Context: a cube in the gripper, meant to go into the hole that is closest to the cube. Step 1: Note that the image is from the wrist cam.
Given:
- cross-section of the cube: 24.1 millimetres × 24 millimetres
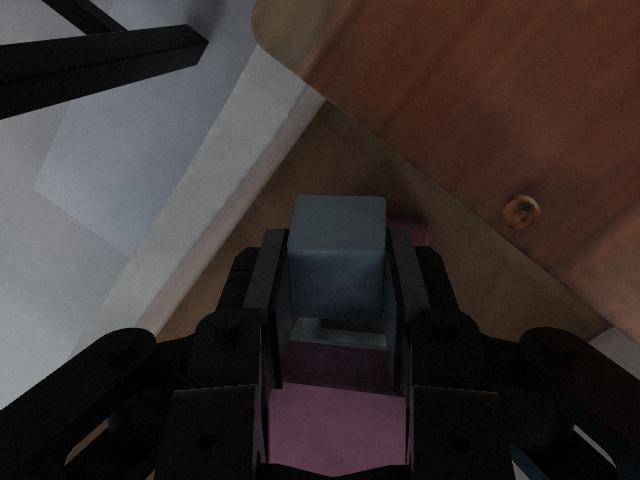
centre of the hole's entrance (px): [350, 315]
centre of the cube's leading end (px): [339, 289]
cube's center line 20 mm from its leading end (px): [338, 233]
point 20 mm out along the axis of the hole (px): [349, 253]
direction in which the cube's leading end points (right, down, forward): [0.04, 0.78, 0.62]
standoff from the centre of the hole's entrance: 0.84 cm
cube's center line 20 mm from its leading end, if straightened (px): [337, 224]
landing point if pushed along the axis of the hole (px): [340, 314]
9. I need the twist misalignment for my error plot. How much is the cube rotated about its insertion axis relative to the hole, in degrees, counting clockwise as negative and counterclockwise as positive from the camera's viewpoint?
7°
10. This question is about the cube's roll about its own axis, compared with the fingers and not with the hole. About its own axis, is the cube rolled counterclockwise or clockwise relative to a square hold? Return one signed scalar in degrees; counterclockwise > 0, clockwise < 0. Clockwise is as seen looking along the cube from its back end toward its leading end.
-4
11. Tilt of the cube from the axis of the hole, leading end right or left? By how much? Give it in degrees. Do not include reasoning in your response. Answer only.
left, 1°
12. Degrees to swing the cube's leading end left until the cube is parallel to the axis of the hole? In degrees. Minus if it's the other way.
-1
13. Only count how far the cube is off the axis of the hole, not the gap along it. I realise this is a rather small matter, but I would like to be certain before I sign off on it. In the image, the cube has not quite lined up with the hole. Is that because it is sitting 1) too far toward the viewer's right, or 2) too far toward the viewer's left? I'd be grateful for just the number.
2
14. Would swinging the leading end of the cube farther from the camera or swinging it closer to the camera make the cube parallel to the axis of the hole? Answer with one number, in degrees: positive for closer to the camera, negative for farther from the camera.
14
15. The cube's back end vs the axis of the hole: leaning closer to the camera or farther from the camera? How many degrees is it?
closer, 14°
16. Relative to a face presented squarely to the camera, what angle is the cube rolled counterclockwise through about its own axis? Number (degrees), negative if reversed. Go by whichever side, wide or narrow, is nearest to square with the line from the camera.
-5
